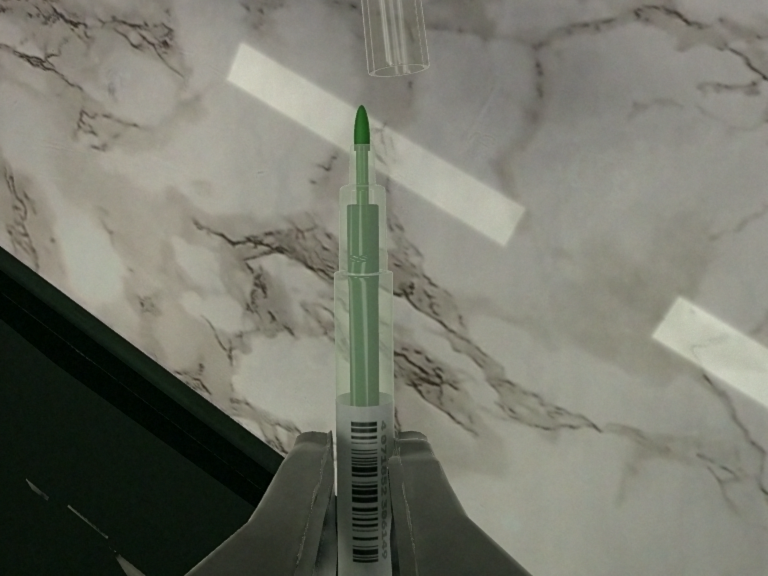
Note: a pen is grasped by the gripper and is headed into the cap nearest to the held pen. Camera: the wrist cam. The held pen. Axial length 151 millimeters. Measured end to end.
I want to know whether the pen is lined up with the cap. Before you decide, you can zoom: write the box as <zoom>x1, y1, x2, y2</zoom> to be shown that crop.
<zoom>250, 0, 520, 270</zoom>
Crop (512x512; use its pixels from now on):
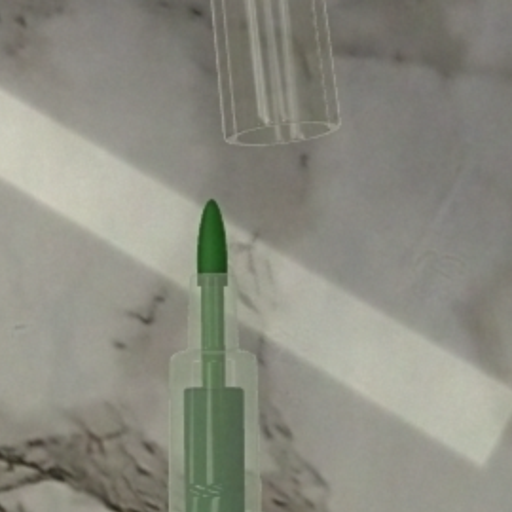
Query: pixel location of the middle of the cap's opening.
[282, 133]
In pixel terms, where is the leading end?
[211, 198]
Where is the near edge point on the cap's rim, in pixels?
[282, 124]
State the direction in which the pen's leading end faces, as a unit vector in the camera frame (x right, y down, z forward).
[-0.01, -0.99, -0.14]
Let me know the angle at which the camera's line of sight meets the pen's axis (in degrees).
86°
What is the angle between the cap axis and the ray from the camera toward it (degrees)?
80°
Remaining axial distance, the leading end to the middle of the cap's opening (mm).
6 mm
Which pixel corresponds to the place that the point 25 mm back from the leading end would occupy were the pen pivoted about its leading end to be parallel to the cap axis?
[246, 493]
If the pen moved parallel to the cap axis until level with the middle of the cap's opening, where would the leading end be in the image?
[202, 124]
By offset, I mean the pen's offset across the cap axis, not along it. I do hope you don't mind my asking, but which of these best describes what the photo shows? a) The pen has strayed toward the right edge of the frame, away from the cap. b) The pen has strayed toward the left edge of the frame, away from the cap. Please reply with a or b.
b
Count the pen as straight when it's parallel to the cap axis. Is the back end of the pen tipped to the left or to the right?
left
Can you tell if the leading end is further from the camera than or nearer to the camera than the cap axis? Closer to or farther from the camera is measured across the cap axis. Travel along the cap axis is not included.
Nearer
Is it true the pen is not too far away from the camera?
Yes
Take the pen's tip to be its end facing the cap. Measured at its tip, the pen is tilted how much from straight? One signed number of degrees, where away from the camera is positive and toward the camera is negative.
-4°
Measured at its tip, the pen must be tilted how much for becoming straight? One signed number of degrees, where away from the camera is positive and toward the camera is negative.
+4°
